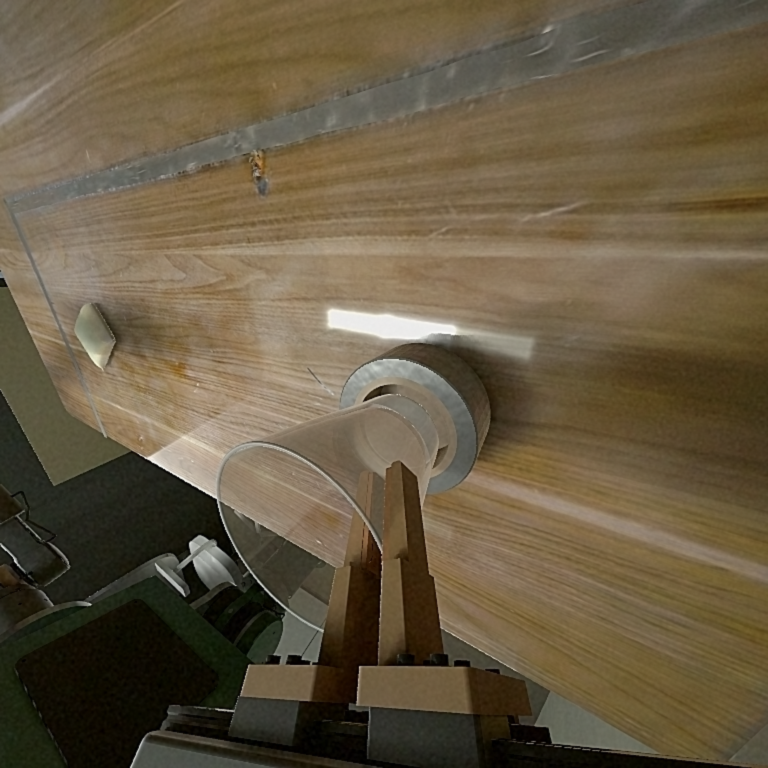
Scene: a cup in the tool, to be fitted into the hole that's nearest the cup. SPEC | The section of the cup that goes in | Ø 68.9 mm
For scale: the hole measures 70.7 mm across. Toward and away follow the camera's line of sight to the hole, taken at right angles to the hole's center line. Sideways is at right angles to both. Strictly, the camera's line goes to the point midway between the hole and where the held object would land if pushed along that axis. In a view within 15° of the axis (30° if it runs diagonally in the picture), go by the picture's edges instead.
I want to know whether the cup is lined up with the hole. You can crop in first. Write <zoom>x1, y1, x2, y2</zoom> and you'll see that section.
<zoom>190, 300, 470, 580</zoom>
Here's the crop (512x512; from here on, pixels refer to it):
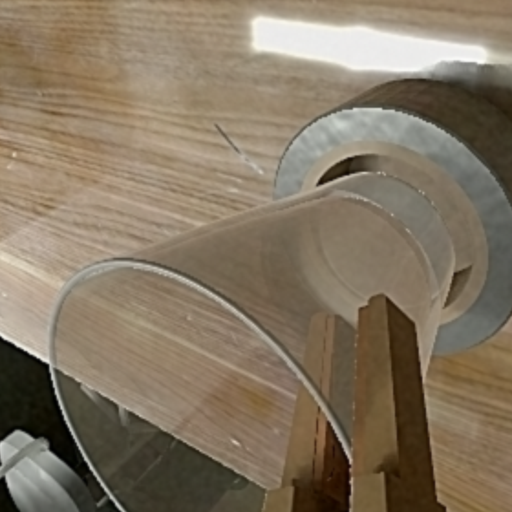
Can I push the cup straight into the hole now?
No. Swing the cup's tail end 3 degrees further from the camera, pivoting on its leading end. Then slide it straight in.
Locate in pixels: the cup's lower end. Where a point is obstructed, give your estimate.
(382, 242)
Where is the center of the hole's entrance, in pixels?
(385, 238)
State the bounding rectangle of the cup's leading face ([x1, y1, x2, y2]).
[316, 170, 455, 310]
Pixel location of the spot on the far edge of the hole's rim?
(342, 285)
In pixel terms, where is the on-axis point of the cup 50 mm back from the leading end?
(315, 312)
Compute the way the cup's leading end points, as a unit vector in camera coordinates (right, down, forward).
[0.46, -0.30, 0.84]
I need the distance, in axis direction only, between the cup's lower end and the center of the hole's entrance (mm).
3 mm
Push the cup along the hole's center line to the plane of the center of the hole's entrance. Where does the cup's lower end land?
(385, 238)
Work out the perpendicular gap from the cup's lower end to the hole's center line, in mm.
0 mm
